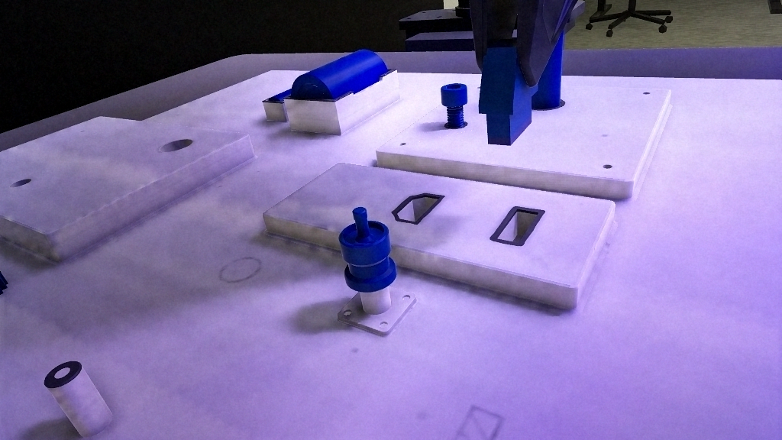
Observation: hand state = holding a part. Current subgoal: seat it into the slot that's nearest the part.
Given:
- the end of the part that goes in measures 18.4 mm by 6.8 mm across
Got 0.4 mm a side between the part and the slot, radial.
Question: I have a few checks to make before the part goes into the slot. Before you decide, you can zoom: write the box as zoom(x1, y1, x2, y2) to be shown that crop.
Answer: zoom(310, 0, 650, 340)
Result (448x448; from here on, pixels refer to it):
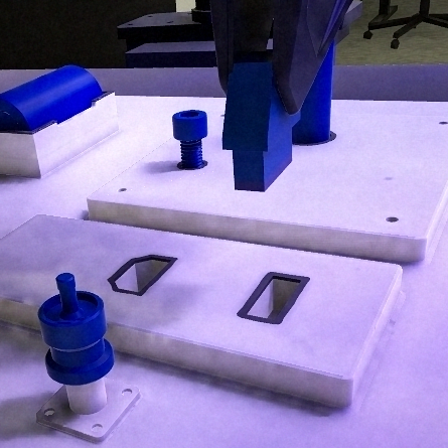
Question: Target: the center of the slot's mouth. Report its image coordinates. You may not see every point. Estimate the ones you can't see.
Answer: (273, 296)
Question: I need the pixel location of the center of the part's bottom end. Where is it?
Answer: (264, 174)
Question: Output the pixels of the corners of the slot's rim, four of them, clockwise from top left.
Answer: (272, 275), (302, 280), (275, 320), (244, 314)
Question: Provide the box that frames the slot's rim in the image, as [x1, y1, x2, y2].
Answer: [244, 275, 302, 320]
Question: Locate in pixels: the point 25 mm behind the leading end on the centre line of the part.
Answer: (260, 58)
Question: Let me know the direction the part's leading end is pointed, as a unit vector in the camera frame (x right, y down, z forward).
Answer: [0.15, 0.85, 0.50]
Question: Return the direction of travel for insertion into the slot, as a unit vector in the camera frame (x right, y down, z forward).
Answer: [0.13, 0.86, 0.50]
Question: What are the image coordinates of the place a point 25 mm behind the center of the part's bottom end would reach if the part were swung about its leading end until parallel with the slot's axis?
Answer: (263, 58)
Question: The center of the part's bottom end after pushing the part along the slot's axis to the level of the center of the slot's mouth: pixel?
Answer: (265, 292)
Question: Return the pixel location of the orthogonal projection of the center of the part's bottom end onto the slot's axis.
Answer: (273, 177)
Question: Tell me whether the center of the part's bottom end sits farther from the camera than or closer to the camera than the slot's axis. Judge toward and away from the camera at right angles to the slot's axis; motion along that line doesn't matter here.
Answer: farther
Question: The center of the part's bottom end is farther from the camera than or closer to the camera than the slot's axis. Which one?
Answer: farther
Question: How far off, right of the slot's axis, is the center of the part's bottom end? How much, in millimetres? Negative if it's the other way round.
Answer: -2.0
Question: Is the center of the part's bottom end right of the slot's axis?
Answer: no
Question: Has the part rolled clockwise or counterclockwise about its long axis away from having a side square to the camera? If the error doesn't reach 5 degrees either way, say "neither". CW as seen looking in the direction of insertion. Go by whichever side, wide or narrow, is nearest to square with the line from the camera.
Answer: clockwise
